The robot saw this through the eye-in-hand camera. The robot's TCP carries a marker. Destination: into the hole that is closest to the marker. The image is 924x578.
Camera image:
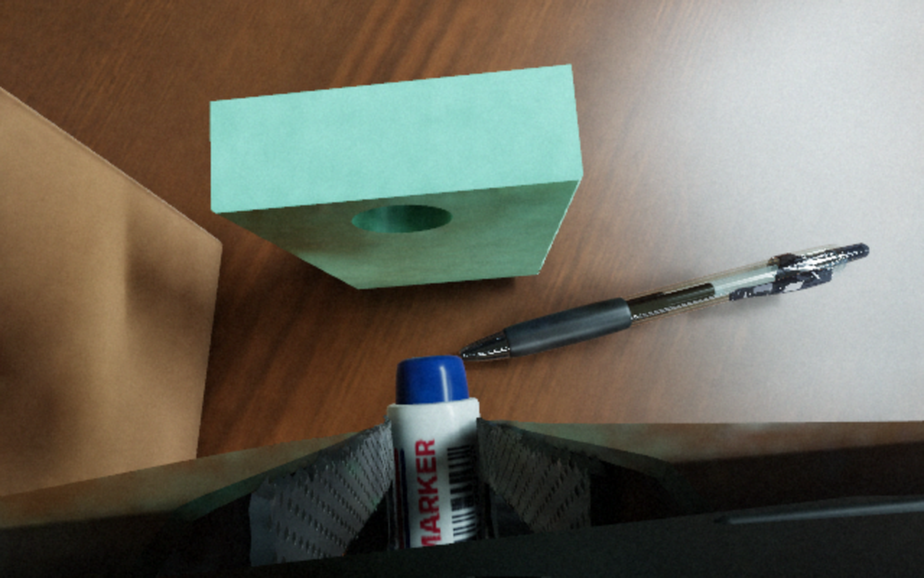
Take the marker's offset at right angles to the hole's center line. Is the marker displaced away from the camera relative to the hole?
No

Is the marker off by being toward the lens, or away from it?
Toward the lens, 2.1 mm.

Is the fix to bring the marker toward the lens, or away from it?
Away from the lens, 2.1 mm.

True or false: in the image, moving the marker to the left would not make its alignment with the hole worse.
True

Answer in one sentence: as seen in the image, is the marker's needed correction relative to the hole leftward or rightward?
Its needed correction is leftward.
